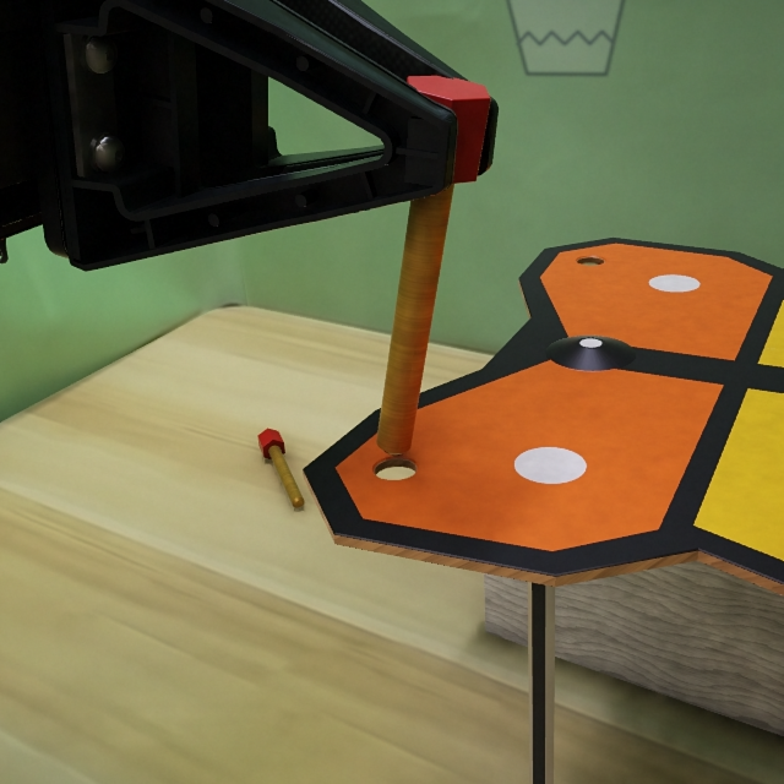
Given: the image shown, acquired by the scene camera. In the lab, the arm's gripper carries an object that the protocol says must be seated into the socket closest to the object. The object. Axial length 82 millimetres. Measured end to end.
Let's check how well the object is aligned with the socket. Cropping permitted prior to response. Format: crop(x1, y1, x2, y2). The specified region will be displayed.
crop(290, 270, 520, 500)
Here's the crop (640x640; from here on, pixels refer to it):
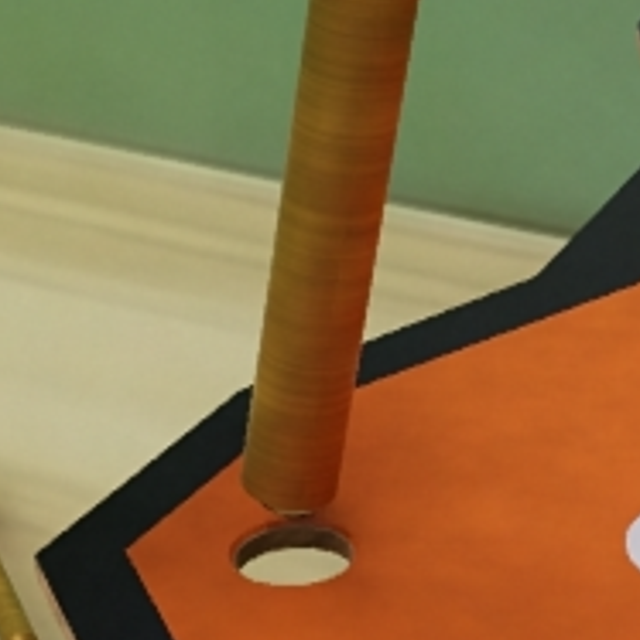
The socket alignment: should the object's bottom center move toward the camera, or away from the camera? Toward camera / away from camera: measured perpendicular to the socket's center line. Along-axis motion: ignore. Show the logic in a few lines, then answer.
Bottom at (286, 497), socket at (293, 551)
Gap along the axis ≈ 3.8 mm
Pushed straight in, it lands at (289, 537)
Its miss has a component of 14.4 px away from the camera
Scale that way ≈ 6.17 px/mm
Offset = 14.4 / 6.17 = 2.3 mm
Final answer: toward
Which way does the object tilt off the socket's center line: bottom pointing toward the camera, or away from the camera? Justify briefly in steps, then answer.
If it were straight, the object would be seen about 60° from end-on
It's seen about 55° from end-on
Its tail end leans 60 - 55 = 5° toward the camera, so its bottom points away from the camera
Final answer: away
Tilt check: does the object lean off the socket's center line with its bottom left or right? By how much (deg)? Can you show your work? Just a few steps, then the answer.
Bottom at (286, 497)
30 mm back along its center line: (336, 178)
If it were straight, that would be at (262, 160)
The difference has a component of 71.7 px right
At about 13.08 px/mm, that's 71.7 / 13.08 = 5.5 mm
Its tail end leans asin(5.5 / 30) = 11° that way, so its bottom points left
Final answer: left, 11°
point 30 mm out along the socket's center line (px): (270, 216)
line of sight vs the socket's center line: 59°
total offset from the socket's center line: 2.4 mm
